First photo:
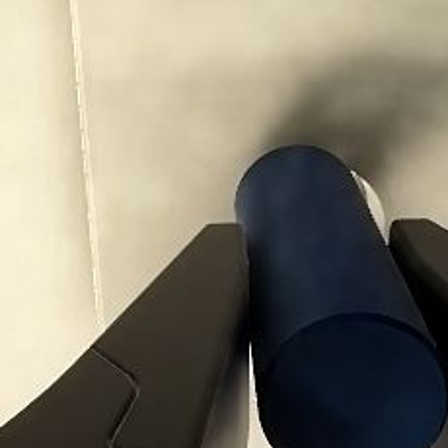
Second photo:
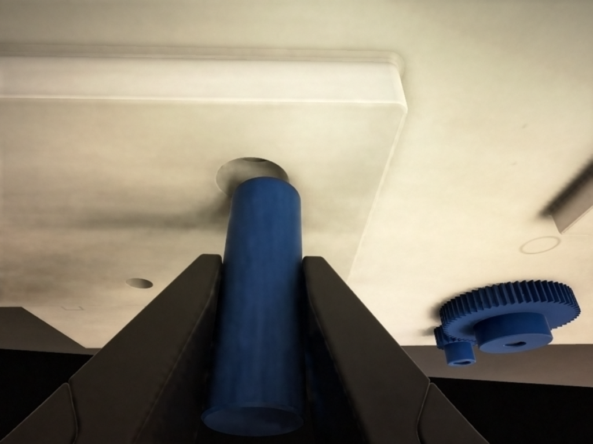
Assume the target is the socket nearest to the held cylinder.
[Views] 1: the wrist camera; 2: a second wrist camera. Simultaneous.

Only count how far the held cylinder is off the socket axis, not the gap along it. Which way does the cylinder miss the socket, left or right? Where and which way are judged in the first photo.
left
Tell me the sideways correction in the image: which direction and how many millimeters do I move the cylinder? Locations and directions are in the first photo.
Right, 3.5 mm
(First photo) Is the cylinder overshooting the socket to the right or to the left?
left
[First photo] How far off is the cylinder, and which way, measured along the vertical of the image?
3.6 mm toward the top
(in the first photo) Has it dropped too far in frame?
No
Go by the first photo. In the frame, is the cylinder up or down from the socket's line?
It's up from the line in the frame.
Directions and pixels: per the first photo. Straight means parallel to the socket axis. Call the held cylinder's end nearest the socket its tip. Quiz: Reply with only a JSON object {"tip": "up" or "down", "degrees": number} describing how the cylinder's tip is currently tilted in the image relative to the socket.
{"tip": "up", "degrees": 10}
